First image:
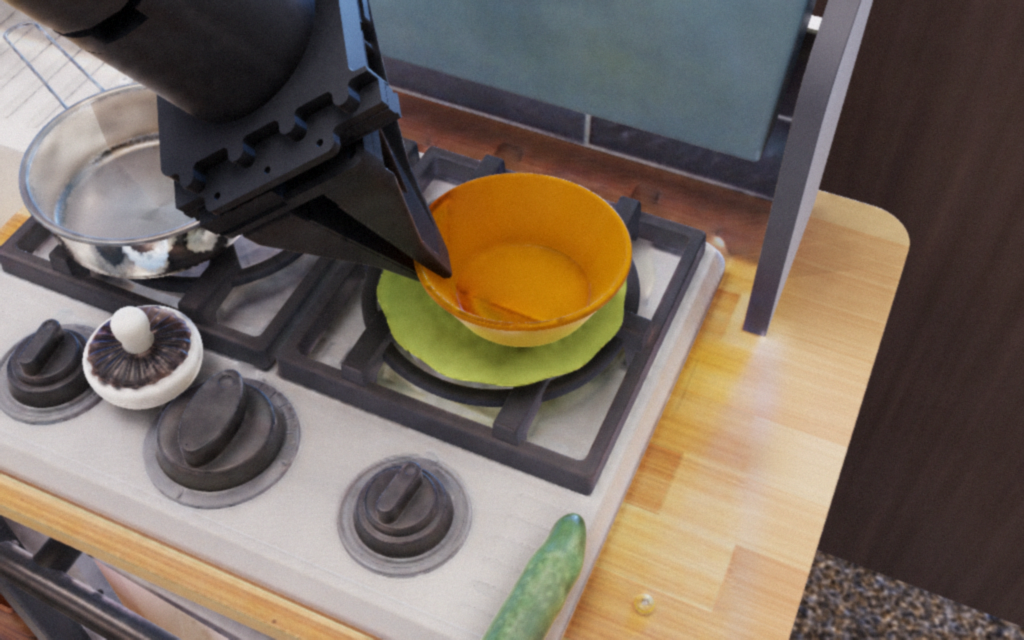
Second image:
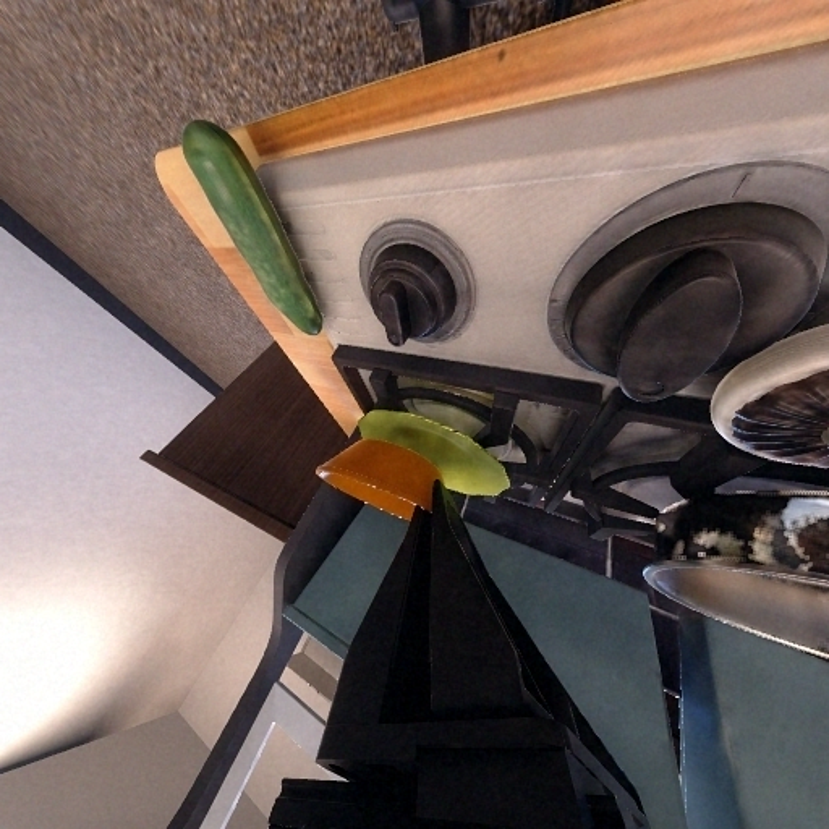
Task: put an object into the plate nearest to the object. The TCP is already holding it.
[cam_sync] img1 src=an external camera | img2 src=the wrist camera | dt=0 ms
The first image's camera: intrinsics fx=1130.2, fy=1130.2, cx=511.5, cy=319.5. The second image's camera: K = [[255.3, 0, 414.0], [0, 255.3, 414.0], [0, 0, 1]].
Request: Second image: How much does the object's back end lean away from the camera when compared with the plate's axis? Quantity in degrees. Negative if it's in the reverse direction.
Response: 3
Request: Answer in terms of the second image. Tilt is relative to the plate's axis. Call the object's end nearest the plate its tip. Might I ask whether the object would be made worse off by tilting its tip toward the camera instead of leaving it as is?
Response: Yes
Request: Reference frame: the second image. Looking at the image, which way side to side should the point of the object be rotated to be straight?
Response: Right
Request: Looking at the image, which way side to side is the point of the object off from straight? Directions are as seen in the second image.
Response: Left
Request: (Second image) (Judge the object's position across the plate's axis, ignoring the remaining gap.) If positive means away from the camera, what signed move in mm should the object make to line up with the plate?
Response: +8.1 mm
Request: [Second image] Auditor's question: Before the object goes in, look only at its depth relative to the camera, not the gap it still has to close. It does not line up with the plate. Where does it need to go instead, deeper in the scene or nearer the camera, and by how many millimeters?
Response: Deeper in the scene, 8.1 mm
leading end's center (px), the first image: (522, 296)
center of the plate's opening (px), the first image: (508, 280)
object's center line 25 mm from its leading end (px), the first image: (521, 247)
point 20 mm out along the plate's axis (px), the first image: (507, 246)
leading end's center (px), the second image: (400, 459)
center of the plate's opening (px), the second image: (428, 459)
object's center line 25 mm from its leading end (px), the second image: (383, 500)
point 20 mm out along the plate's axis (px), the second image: (416, 488)
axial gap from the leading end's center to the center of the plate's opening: 11.0 mm
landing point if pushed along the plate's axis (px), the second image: (407, 444)
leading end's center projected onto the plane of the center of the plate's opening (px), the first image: (522, 314)
